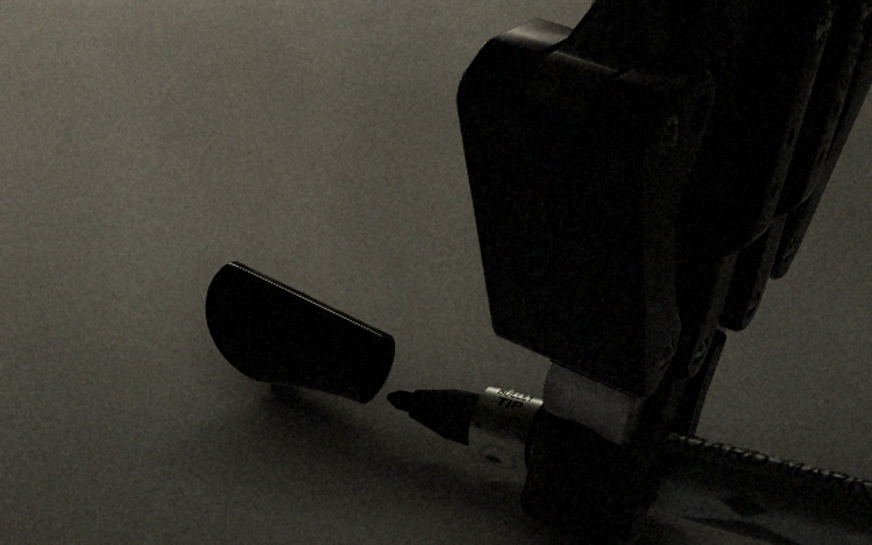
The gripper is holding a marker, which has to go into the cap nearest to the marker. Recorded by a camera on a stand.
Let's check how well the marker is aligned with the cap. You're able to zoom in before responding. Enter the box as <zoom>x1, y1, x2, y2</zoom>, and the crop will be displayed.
<zoom>360, 260, 560, 460</zoom>
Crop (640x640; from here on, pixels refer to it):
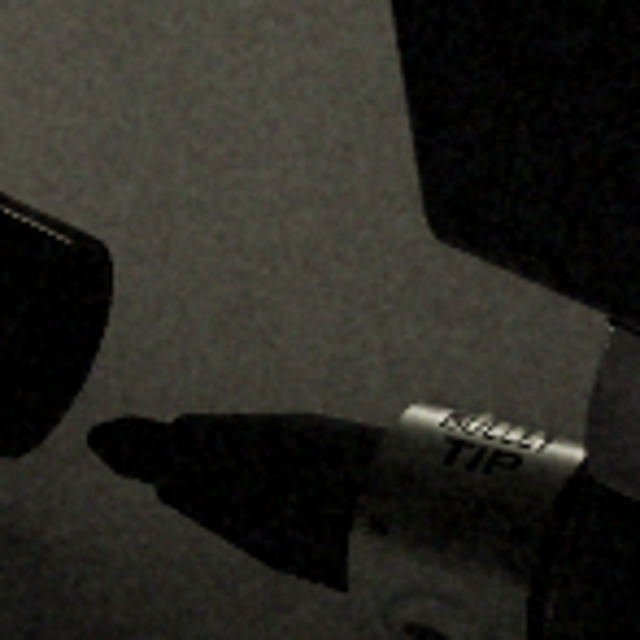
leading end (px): [90, 435]
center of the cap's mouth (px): [51, 348]
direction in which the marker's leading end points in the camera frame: [-0.85, -0.18, 0.49]
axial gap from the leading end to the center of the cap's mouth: 3.9 mm
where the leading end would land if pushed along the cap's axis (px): [38, 412]
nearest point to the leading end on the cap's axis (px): [103, 370]
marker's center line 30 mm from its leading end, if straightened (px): [499, 615]
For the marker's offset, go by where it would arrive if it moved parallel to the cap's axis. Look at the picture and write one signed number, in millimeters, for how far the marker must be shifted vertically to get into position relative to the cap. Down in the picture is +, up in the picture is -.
-4.2 mm
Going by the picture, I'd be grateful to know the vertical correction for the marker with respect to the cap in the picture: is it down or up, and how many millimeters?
Up, 4.2 mm
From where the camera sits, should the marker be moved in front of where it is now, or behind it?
in front
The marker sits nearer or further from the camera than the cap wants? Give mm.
Further, 2.5 mm.
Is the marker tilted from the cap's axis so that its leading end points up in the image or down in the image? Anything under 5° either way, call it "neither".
down
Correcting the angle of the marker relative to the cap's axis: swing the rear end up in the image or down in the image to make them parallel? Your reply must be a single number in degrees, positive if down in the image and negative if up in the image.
8
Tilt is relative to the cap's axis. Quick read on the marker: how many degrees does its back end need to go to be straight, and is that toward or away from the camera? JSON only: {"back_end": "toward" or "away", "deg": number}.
{"back_end": "away", "deg": 9}
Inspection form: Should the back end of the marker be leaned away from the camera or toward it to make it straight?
The back end should be leaned 9° away from the camera.
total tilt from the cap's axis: 12°
